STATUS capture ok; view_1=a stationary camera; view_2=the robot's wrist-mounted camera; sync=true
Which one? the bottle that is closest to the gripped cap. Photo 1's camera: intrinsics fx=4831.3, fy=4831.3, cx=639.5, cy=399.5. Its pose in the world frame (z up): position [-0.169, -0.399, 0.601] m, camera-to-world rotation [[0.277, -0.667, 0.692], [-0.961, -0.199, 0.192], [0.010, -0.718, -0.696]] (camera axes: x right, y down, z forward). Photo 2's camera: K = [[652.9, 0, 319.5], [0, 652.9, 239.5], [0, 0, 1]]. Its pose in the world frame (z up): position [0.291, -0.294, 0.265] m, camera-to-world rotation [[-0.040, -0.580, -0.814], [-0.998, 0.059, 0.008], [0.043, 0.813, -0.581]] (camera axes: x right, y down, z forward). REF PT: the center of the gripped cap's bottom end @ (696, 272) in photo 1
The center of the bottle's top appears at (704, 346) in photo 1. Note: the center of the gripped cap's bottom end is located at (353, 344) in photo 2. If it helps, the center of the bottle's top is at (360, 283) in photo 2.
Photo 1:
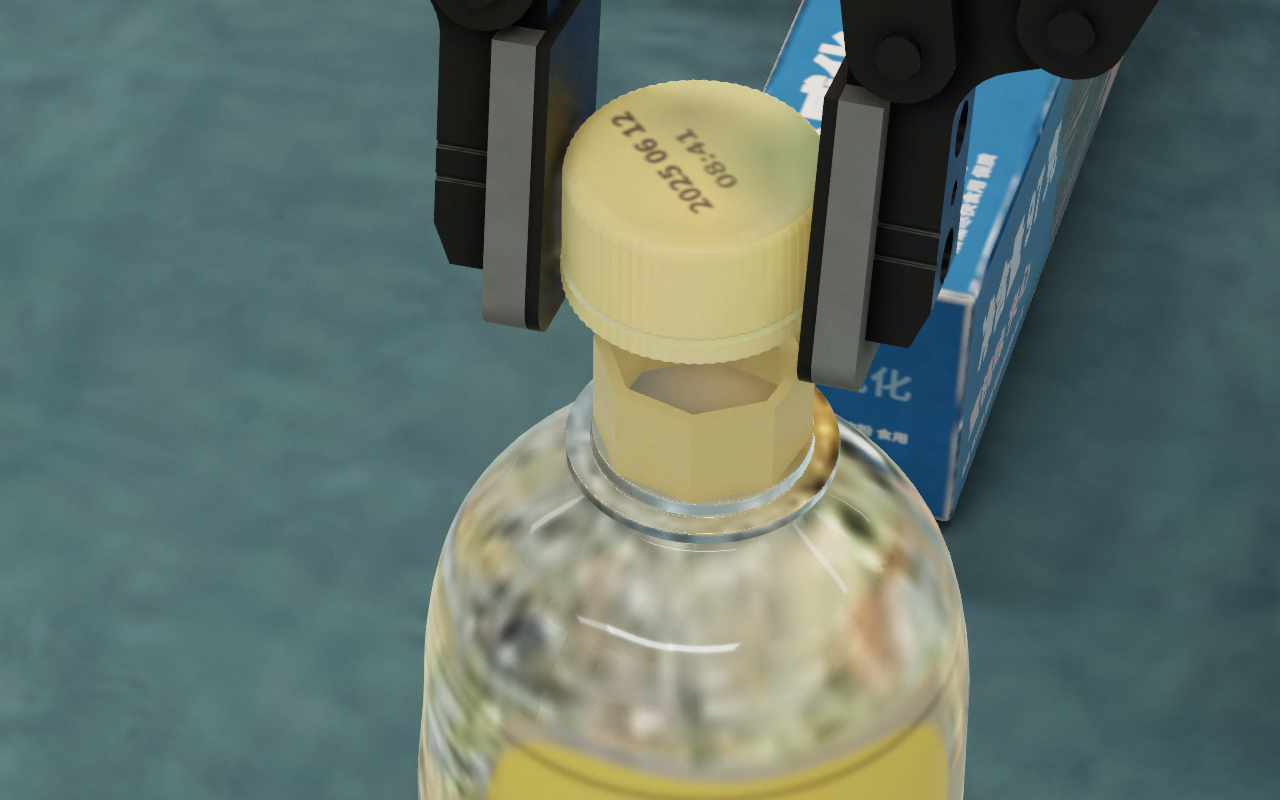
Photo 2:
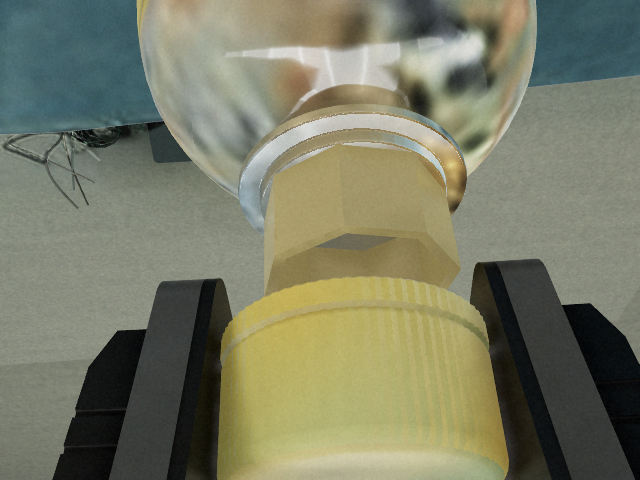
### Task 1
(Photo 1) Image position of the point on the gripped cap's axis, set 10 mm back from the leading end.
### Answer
(696, 206)
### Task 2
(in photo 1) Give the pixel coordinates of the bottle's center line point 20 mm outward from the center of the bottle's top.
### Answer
(708, 215)
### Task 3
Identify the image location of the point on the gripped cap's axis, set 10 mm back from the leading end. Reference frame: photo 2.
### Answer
(358, 428)
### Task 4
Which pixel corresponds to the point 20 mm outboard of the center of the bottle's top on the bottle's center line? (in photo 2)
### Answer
(375, 437)
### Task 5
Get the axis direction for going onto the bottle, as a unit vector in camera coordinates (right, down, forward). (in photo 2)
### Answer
[-0.04, -0.81, 0.58]
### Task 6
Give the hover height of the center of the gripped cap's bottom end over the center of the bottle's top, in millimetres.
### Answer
9.5
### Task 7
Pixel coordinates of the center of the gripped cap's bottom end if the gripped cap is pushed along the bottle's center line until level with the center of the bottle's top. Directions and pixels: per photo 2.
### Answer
(347, 276)
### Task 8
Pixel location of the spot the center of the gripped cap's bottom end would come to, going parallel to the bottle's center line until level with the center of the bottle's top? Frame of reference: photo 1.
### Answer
(694, 333)
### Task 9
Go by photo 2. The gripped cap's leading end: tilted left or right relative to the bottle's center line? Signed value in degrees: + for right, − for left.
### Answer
0.7
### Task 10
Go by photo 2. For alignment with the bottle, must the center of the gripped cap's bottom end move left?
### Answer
no
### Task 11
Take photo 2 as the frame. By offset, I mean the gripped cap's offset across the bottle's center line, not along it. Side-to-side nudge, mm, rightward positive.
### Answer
1.6 mm
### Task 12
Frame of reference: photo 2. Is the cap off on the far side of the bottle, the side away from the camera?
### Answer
No
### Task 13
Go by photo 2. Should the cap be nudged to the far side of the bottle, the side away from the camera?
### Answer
Yes
